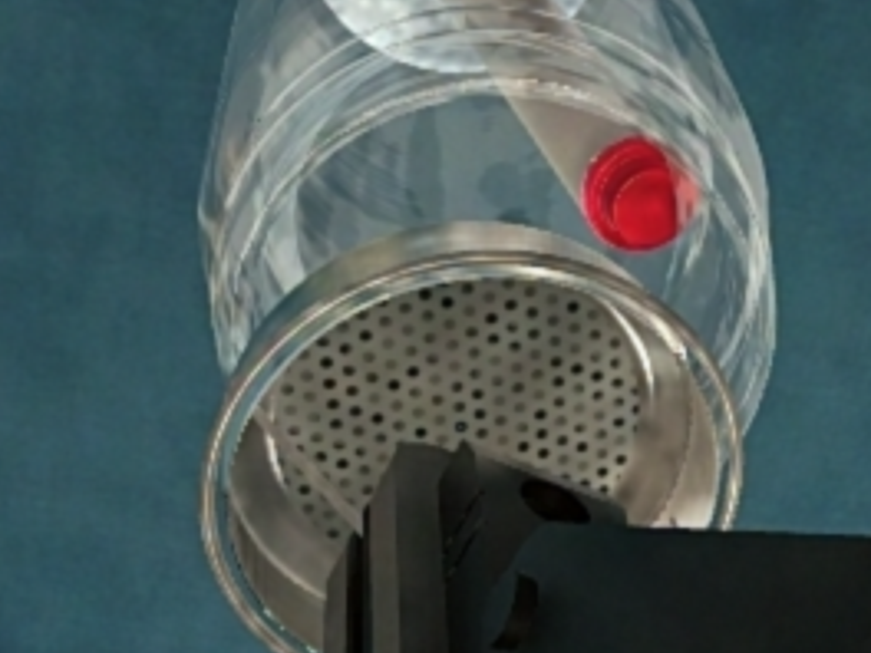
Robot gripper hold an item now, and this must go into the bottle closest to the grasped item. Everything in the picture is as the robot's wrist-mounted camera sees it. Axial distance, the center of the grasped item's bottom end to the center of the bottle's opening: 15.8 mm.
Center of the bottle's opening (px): (503, 342)
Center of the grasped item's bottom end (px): (460, 424)
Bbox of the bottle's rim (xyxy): [245, 96, 752, 553]
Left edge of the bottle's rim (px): (245, 362)
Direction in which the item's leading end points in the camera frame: [-0.27, -0.59, 0.76]
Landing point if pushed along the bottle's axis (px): (455, 353)

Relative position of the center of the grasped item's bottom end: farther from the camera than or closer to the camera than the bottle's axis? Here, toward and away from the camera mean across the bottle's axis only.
Farther

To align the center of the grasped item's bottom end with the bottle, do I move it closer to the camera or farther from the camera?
Closer

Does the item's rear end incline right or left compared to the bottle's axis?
Right

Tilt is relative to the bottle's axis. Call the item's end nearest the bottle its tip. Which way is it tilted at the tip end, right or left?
left

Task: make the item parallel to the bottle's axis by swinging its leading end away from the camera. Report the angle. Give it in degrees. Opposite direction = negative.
4

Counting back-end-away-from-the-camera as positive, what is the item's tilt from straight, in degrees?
4 degrees
